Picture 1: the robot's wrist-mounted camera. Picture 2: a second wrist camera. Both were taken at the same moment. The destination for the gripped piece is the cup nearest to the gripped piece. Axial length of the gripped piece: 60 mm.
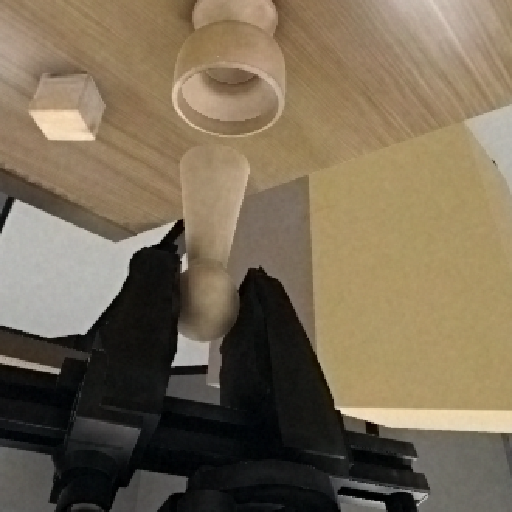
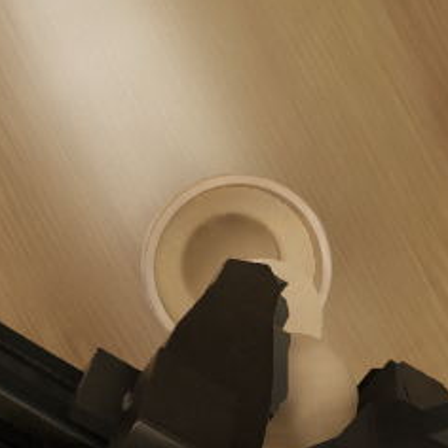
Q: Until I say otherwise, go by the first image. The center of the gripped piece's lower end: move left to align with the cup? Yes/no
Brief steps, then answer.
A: Leading end at x=214, y=167, cup at x=227, y=103
Gap along the axis ≈ 36.6 mm
Pushed straight in, it lands at x=222, y=91
Its miss has a component of 6.1 px left
Scale that way ≈ 2.42 px/mm
Offset = 6.1 / 2.42 = 2.5 mm
Answer: No
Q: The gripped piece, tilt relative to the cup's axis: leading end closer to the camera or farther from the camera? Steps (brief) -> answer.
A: If it were straight, the gripped piece would be seen about 57° from end-on
It's seen about 49° from end-on
Its tail end leans 57 - 49 = 8° closer to the camera, so its leading end points farther from the camera
Answer: Farther
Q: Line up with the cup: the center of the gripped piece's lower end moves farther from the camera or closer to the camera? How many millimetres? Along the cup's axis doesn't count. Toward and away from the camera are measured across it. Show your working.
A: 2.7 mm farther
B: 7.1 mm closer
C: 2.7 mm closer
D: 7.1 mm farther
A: Leading end at x=214, y=167, cup at x=227, y=103
Gap along the axis ≈ 36.6 mm
Pushed straight in, it lands at x=222, y=91
Its miss has a component of 11.5 px closer to the camera
Scale that way ≈ 1.62 px/mm
Offset = 11.5 / 1.62 = 7.1 mm
Answer: D
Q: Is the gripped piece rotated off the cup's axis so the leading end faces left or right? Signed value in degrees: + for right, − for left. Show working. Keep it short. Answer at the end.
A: Leading end at x=214, y=167
50 mm back along its center line: x=203, y=304
If it were straight, that would be at x=199, y=312
The difference has a component of 3.6 px right
At about 3.53 px/mm, that's 3.6 / 3.53 = 1.0 mm
Its tail end leans asin(1.0 / 50) = 1° that way, so its leading end points left
Answer: -1
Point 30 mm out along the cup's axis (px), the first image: x=221, y=163
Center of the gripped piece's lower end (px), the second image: x=262, y=317
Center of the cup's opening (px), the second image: x=239, y=268
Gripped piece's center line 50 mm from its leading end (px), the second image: x=291, y=399
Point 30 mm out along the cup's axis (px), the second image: x=256, y=278
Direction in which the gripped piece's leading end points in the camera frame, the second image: [-0.15, -0.09, 0.98]
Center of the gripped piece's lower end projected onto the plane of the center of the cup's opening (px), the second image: x=240, y=298
